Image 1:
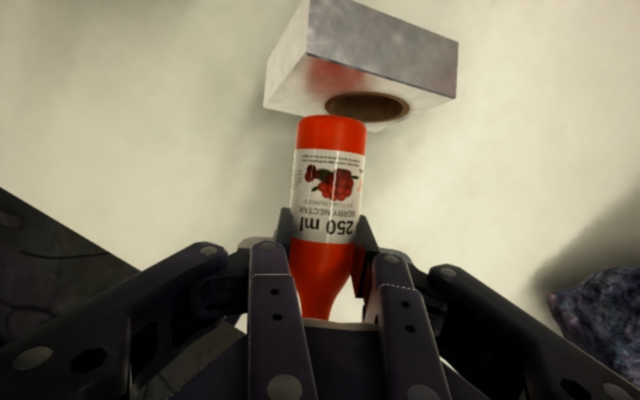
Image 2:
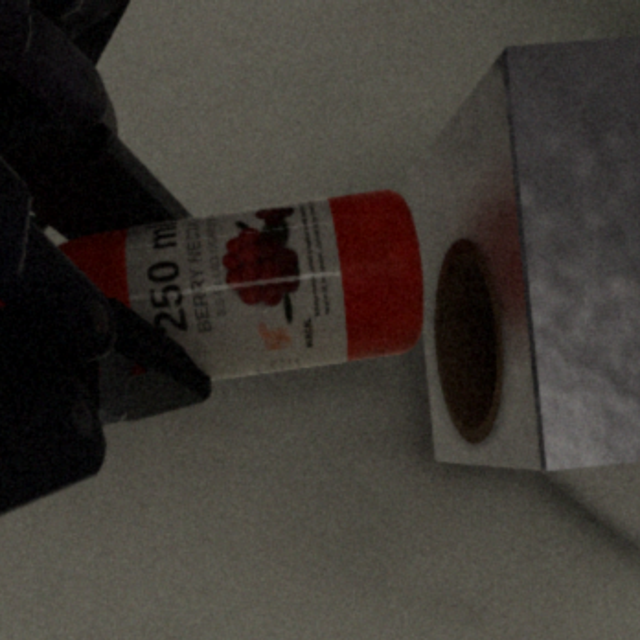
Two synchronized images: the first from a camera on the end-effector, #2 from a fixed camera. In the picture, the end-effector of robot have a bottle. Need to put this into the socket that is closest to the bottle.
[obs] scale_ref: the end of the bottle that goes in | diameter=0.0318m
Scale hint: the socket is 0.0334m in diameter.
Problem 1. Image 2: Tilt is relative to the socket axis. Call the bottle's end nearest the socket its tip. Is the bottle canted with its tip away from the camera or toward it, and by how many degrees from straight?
Tip toward the camera, 5°
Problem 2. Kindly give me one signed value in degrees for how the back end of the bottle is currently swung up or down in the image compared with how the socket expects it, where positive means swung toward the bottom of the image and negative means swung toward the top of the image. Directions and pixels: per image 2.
+3°
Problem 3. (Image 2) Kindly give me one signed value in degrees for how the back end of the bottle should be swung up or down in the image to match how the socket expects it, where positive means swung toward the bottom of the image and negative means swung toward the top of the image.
-3°
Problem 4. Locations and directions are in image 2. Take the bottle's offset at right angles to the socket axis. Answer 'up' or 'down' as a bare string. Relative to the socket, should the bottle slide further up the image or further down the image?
down
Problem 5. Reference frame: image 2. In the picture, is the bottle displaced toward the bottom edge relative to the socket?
No
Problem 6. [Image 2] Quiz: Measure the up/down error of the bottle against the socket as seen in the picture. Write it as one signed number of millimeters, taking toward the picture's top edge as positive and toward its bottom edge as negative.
+15 mm
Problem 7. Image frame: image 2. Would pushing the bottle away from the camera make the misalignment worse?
Yes
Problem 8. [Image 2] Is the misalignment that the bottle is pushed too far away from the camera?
Yes
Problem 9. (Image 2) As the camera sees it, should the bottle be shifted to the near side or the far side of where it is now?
the near side
